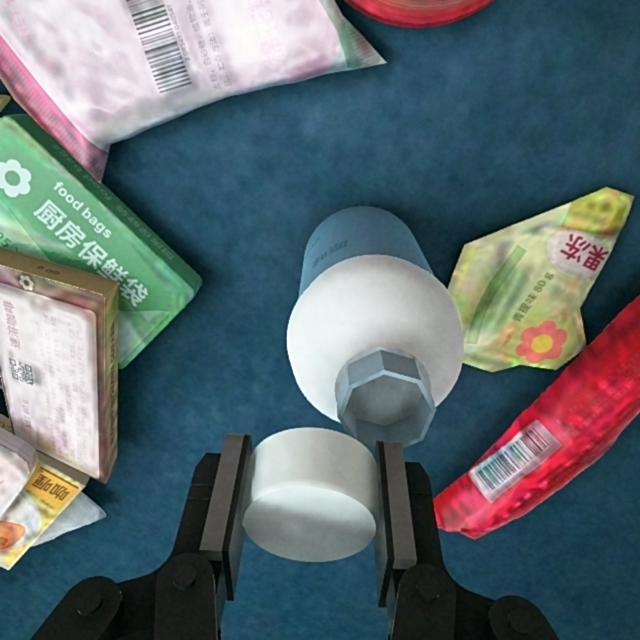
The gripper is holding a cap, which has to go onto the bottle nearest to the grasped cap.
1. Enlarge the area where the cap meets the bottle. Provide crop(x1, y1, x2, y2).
crop(80, 230, 450, 600)
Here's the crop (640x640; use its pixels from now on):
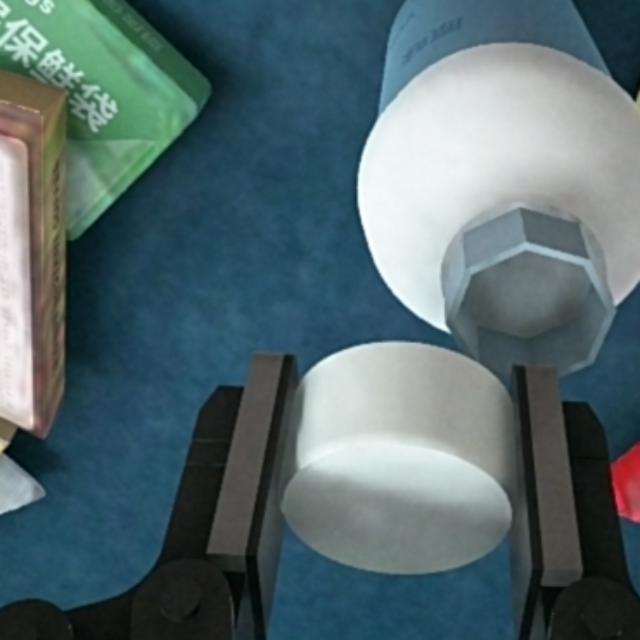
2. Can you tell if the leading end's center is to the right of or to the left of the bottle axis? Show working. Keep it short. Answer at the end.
Leading end at (403,416), bottle at (530,317)
Gap along the axis ≈ 20.0 mm
Pushed straight on, it lands at (406,345)
Its miss has a component of 125.4 px left
Scale that way ≈ 5.55 px/mm
Offset = 125.4 / 5.55 = 22.6 mm
Answer: left
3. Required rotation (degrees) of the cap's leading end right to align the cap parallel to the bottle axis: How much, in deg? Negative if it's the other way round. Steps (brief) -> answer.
Leading end at (403,416)
10 mm back along its center line: (399,469)
If it were straight, that would be at (401,457)
The difference has a component of 3.2 px left
At about 6.49 px/mm, that's 3.2 / 6.49 = 0.5 mm
Its tail end leans asin(0.5 / 10) = 3° that way, so its leading end points right
Answer: -3
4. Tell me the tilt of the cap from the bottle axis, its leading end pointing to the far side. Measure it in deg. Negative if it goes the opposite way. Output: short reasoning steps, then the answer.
If it were straight, the cap would be seen about 38° from end-on
It's seen about 53° from end-on
Its tail end leans 53 - 38 = 15° to the far side, so its leading end points to the near side
Answer: -15
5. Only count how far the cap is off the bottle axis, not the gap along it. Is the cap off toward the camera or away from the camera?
away from the camera
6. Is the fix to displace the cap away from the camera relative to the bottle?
No
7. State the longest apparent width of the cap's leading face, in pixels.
221
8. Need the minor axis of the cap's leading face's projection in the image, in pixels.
138
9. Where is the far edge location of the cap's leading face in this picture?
(413,480)
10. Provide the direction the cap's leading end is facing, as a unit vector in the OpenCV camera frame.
[0.05, -0.61, 0.79]
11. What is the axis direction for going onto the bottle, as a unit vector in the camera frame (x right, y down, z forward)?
[0.02, -0.39, 0.92]
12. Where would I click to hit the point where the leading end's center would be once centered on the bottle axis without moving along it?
(541,385)
